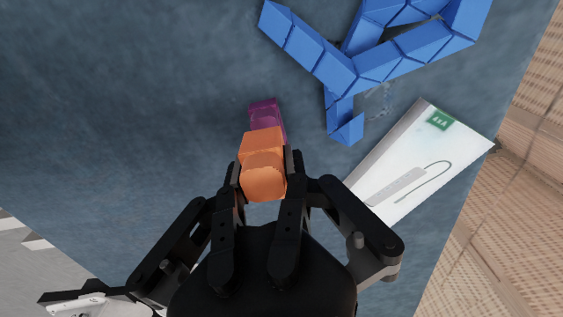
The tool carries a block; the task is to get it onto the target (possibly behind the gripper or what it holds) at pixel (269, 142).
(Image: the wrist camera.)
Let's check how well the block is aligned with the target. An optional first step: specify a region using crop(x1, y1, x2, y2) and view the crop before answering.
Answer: crop(180, 60, 370, 250)
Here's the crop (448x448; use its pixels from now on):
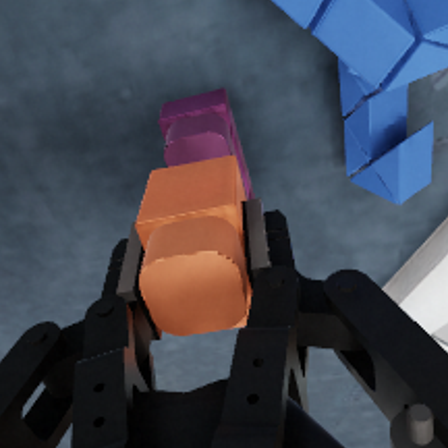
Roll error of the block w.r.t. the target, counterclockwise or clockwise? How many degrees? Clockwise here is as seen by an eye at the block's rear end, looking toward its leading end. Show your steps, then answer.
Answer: Across its leading end, its midline runs from (174, 243) to (253, 228)
Matched to the target, that would run from (174, 244) to (252, 227)
So it's rolled about 2° clockwise
Answer: clockwise, 2 deg
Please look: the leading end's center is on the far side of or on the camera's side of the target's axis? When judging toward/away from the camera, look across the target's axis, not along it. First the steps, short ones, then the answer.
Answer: Leading end at (213, 236), target at (210, 194)
Gap along the axis ≈ 38.0 mm
Pushed straight on, it lands at (214, 184)
Its miss has a component of 10.7 px towards the camera
Scale that way ≈ 1.91 px/mm
Offset = 10.7 / 1.91 = 5.6 mm
Answer: camera's side
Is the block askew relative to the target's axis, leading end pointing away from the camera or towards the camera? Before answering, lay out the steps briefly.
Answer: Leading end at (213, 236)
50 mm back along its center line: (209, 323)
If it were straight, that would be at (212, 334)
The difference has a component of 9.8 px towards the camera
At about 2.25 px/mm, that's 9.8 / 2.25 = 4.4 mm
Its rear end leans asin(4.4 / 50) = 5° that way, so its leading end points away from the camera
Answer: away
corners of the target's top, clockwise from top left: (157, 143), (224, 127), (256, 239), (198, 252)
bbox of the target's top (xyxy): [157, 127, 256, 252]
